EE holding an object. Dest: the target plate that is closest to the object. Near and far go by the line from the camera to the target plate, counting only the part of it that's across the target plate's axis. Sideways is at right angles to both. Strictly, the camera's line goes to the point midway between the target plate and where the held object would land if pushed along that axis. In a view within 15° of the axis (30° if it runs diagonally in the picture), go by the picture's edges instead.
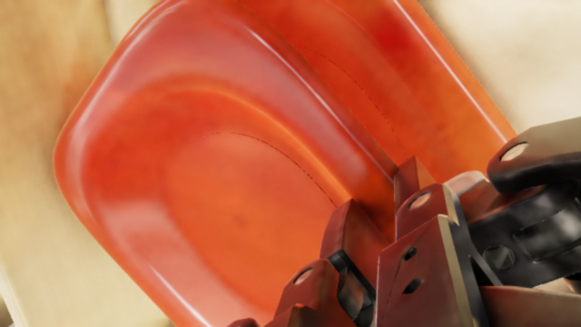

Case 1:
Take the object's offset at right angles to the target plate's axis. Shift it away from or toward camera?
Toward

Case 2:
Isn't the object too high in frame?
No

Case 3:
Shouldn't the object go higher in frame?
Yes

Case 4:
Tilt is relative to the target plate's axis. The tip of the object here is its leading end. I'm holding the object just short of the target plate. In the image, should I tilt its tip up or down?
Down

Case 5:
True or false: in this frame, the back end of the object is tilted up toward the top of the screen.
False

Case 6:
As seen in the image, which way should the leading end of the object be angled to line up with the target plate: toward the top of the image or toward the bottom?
bottom
